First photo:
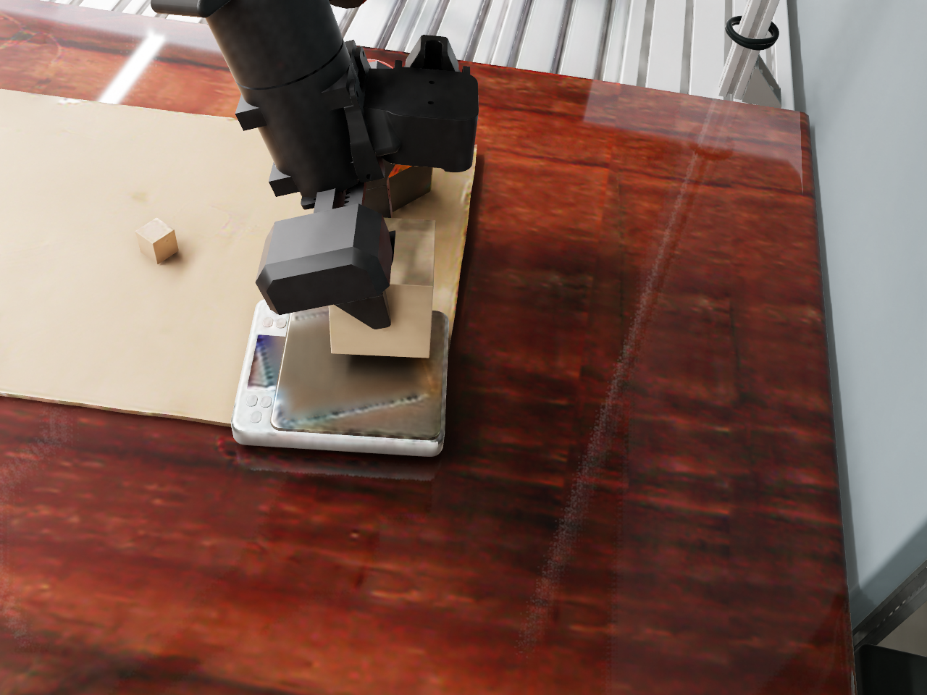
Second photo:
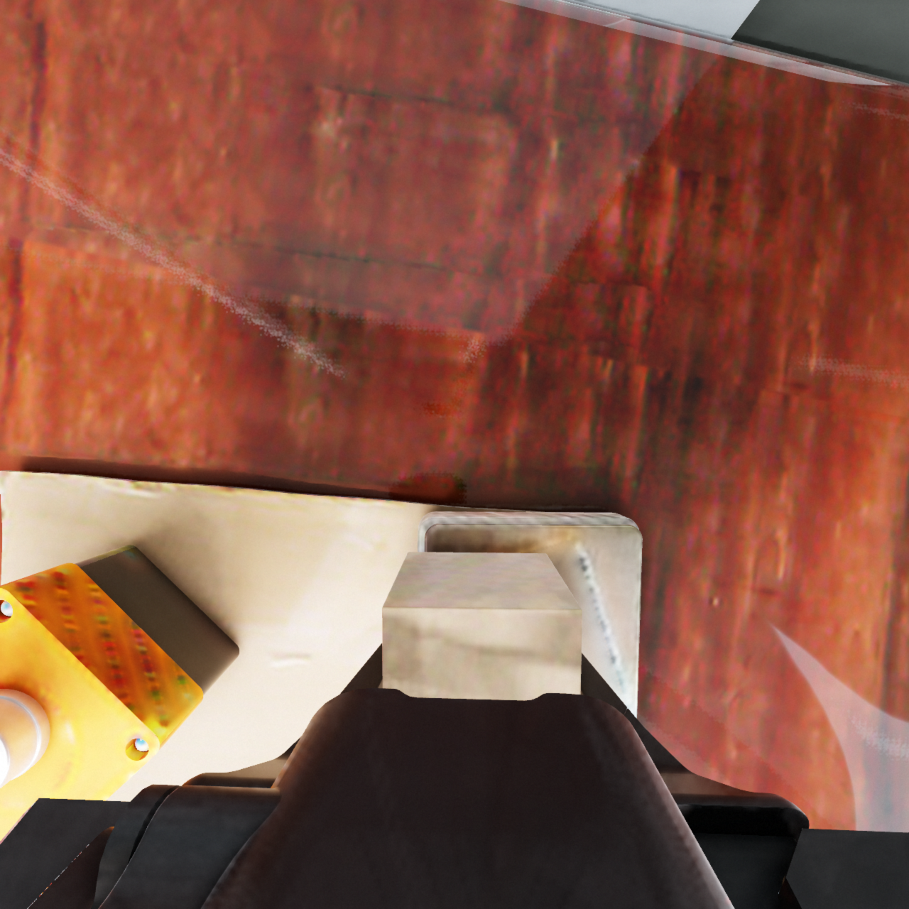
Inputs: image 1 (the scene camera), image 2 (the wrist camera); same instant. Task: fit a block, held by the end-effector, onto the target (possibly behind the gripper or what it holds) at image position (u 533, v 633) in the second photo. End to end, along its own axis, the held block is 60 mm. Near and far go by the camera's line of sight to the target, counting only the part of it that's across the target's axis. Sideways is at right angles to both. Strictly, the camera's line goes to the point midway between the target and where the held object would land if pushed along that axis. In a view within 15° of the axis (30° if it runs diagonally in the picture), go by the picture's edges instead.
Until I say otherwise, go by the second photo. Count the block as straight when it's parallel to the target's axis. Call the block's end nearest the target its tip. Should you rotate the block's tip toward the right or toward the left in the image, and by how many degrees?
Toward the left, 4°
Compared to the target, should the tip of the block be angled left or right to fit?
Left.
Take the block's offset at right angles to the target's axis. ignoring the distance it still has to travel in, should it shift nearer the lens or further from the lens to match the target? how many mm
further from the lens, 20 mm
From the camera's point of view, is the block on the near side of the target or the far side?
The near side.
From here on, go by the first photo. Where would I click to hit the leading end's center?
x=383, y=321
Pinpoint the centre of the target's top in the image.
x=362, y=365
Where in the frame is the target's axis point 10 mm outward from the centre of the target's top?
x=362, y=354
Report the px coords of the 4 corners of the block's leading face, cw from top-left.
x=340, y=287, x=431, y=292, x=429, y=358, x=331, y=353
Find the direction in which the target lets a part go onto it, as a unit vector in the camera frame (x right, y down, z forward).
[-0.09, 0.63, 0.77]
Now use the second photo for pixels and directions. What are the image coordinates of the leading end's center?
x=476, y=620
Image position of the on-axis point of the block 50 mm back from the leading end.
x=480, y=686
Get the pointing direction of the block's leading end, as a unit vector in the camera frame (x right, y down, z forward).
[0.03, -0.06, 1.00]
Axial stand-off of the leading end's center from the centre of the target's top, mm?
10 mm
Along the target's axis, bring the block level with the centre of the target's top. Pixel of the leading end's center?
x=474, y=610
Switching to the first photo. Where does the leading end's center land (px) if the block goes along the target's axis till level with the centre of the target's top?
x=383, y=332
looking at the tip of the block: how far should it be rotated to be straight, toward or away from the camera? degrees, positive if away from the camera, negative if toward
+4°
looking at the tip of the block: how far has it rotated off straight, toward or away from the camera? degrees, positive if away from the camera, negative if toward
-4°
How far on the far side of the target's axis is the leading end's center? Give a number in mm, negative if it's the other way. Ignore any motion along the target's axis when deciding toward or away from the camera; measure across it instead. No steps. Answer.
27
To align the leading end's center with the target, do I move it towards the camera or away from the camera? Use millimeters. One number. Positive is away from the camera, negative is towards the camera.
-27
